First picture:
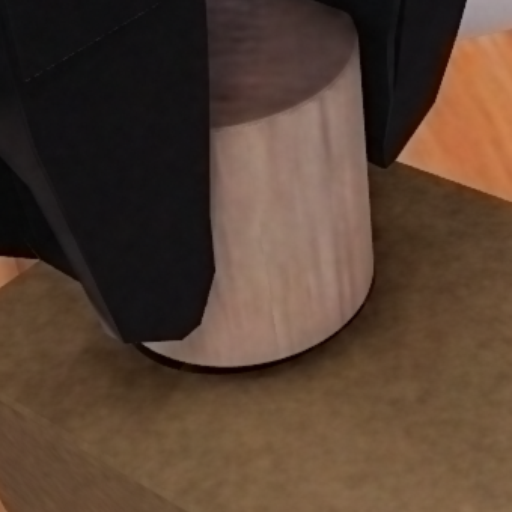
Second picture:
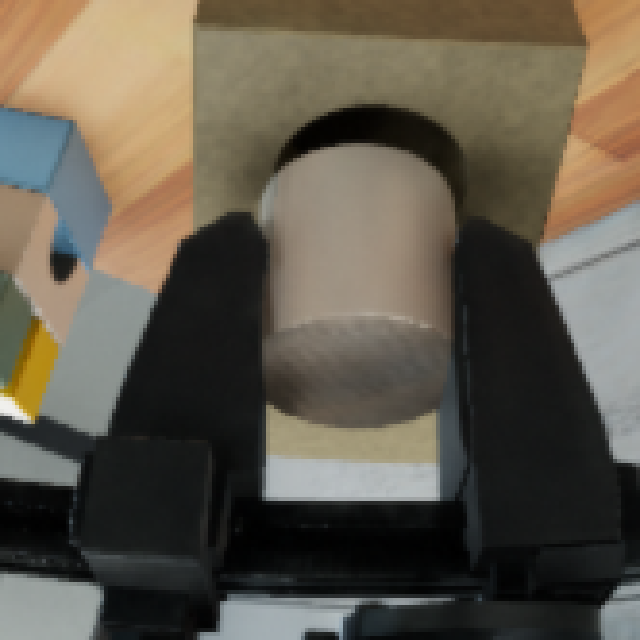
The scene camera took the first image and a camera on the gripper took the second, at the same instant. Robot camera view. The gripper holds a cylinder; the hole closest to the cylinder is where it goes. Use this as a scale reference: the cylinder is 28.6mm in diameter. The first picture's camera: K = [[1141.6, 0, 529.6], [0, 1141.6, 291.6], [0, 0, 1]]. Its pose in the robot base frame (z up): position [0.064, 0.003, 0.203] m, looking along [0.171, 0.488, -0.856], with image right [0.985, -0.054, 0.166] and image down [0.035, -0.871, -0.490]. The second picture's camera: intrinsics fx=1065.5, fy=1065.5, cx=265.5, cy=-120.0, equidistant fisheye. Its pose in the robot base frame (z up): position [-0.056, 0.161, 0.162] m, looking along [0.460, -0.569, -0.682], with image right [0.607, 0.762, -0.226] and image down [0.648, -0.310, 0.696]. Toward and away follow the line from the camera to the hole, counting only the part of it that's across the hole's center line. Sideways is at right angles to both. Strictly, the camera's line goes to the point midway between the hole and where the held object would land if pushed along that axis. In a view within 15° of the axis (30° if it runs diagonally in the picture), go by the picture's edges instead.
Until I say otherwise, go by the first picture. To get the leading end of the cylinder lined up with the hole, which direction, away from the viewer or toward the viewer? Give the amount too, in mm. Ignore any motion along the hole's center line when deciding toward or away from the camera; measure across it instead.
3 mm away

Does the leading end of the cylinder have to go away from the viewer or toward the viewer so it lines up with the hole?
Away

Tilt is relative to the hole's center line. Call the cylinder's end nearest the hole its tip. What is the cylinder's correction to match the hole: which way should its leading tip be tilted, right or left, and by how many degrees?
Right, 5 degrees

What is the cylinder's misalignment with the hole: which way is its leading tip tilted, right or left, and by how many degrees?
Left, 5 degrees

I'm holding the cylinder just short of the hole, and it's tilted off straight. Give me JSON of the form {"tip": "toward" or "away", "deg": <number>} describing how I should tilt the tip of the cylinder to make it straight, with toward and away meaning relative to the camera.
{"tip": "toward", "deg": 4}
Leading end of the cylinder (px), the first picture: (245, 274)
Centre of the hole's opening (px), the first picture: (249, 283)
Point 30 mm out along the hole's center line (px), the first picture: (183, 54)
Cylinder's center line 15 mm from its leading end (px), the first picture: (226, 168)
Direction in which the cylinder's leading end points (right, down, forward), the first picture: [-0.05, 0.72, 0.69]
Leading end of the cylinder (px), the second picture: (357, 209)
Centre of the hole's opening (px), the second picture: (371, 182)
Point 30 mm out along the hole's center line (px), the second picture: (371, 331)
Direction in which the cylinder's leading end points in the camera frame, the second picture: [0.06, -0.51, 0.86]
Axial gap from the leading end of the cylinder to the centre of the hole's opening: 4 mm
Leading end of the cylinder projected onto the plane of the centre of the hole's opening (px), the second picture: (357, 193)
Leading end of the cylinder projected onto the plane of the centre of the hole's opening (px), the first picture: (252, 299)

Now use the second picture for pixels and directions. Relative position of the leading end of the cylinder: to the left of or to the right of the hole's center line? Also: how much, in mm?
2 mm left

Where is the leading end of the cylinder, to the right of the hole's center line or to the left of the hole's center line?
Left
